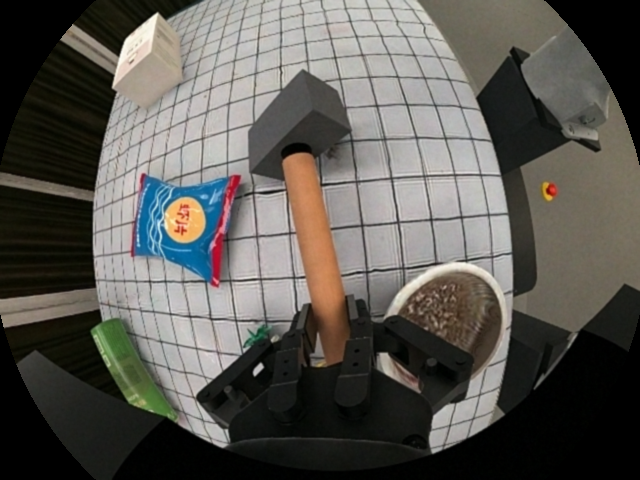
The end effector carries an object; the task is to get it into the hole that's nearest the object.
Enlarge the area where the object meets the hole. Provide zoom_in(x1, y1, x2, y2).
zoom_in(210, 120, 370, 280)
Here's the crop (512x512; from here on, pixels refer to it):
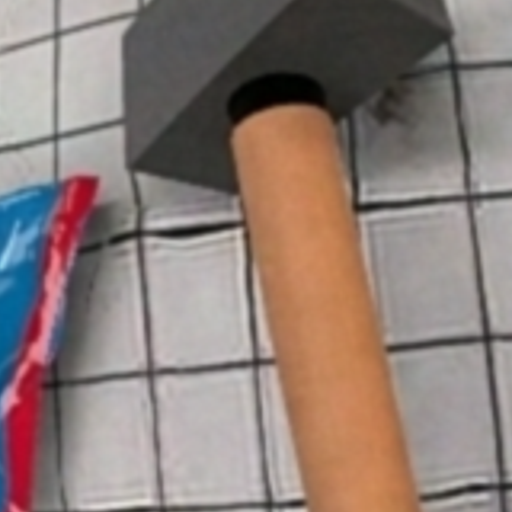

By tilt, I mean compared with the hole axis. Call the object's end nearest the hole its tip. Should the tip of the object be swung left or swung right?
It should be swung right.

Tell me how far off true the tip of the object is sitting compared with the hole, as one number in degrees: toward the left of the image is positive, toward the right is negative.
2°

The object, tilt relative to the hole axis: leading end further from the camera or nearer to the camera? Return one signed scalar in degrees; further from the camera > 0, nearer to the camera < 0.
-9

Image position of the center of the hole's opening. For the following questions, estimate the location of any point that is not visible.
[276, 104]

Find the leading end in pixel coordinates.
[281, 128]

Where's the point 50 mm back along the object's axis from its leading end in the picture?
[320, 311]

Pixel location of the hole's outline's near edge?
[271, 73]

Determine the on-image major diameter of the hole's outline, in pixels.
101 px

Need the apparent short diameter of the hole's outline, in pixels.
60 px

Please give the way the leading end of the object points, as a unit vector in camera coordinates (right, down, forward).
[-0.22, -0.97, 0.10]

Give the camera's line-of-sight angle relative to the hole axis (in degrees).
53°

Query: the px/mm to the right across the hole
3.7

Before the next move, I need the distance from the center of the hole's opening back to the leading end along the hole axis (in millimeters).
10 mm

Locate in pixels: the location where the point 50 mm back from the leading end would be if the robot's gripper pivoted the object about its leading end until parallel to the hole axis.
[310, 304]

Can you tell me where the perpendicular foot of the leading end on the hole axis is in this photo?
[281, 133]

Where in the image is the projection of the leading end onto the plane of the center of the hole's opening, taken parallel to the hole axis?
[276, 99]

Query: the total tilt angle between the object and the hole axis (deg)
9°
